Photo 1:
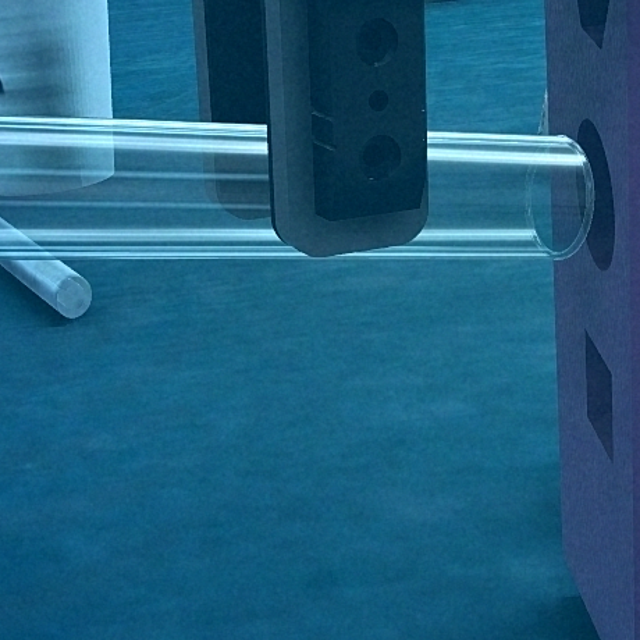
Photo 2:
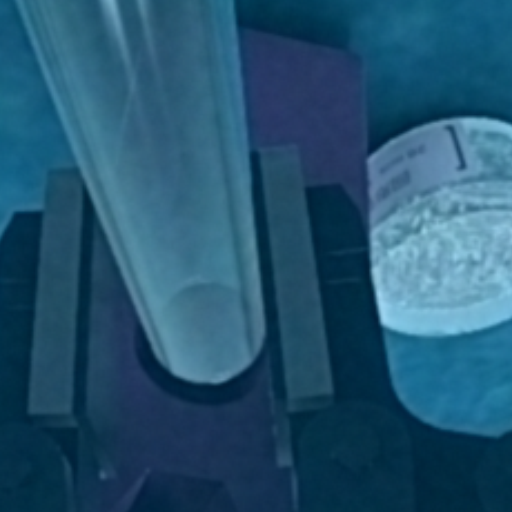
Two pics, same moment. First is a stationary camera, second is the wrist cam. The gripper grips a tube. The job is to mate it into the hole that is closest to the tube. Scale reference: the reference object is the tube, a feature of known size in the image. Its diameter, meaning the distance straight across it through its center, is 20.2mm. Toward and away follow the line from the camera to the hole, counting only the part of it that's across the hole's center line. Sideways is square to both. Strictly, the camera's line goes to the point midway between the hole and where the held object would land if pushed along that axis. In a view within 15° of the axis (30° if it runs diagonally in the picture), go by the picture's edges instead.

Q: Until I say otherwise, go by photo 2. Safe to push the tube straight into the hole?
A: Not yet. Tilt the tube's tail end 12 degrees right and 19 degrees to the far side, pivoting on its leading end. Then guide it straight in.
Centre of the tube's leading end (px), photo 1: [561, 197]
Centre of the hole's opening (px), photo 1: [594, 195]
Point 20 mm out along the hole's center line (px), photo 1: [474, 210]
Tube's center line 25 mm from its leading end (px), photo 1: [426, 195]
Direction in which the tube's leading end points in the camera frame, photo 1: [0.86, -0.02, 0.51]
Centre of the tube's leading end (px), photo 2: [207, 329]
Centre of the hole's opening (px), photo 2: [202, 344]
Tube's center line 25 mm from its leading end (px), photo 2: [194, 276]
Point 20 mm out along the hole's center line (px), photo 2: [229, 283]
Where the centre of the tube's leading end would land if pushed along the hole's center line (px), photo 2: [200, 345]
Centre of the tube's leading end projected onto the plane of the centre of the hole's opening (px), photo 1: [595, 193]
